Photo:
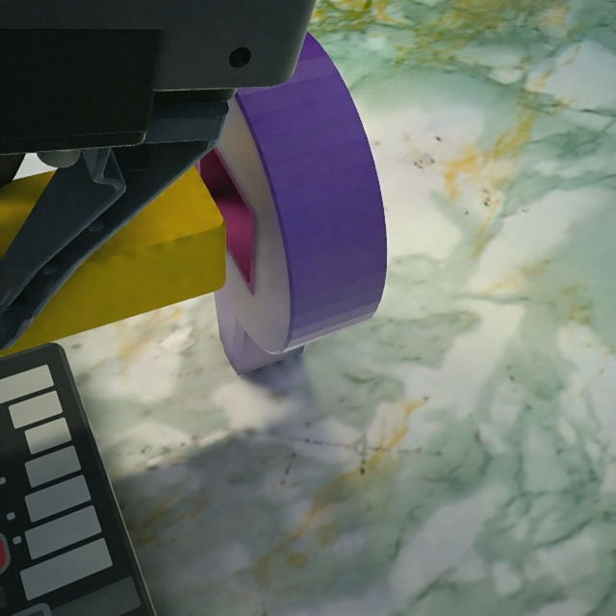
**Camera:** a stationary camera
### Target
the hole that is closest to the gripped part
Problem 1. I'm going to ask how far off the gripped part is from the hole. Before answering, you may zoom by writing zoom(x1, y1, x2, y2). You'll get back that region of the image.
zoom(30, 90, 360, 420)
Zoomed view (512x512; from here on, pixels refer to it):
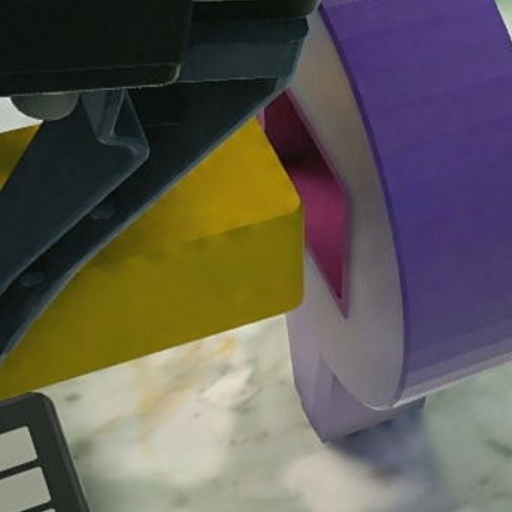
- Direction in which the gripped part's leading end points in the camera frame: [0.90, -0.29, 0.32]
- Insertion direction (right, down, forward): [0.90, -0.31, 0.31]
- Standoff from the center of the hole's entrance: 6 mm
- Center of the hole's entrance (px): [301, 177]
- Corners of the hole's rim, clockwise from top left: [260, 48], [343, 193], [341, 304], [266, 164]
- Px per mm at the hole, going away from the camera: 1.6
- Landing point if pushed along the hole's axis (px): [310, 181]
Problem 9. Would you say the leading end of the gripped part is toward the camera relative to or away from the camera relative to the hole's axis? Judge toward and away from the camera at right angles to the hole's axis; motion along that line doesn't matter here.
Toward
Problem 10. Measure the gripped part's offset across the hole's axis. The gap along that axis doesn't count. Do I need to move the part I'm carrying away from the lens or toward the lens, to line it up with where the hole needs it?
I need to move it away from the lens.
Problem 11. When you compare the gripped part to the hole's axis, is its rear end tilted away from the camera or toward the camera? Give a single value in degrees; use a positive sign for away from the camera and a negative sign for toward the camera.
-1
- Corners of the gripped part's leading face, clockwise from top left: [236, 73], [309, 206], [308, 309], [242, 180]
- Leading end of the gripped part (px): [272, 192]
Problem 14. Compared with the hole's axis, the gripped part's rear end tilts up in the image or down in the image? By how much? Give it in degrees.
Up, 1°
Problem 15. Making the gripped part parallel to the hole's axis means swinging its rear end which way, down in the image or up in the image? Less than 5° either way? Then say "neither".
neither
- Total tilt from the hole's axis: 1°
